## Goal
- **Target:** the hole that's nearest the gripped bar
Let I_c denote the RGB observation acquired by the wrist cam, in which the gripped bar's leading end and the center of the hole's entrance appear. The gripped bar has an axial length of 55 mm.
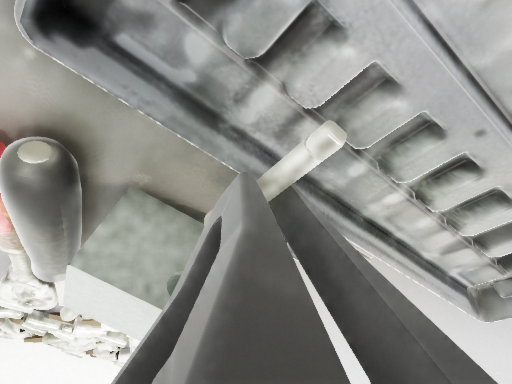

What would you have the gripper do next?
Swing the gripped bar's rear end 7.5 degrees left and 5.5 degrees up in the image, pivoting on its leading end. Shift the gripped bar 8.8 mm down in the image. Then guide it straight in.
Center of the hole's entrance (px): [186, 287]
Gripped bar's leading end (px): [217, 227]
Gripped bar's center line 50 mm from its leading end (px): [316, 143]
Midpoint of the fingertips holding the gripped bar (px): [255, 191]
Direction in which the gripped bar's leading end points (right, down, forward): [-0.54, 0.46, 0.70]

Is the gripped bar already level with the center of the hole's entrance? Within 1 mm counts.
No
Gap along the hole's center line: 31.0 mm
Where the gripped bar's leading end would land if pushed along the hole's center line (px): [189, 266]
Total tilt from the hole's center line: 9.4 degrees
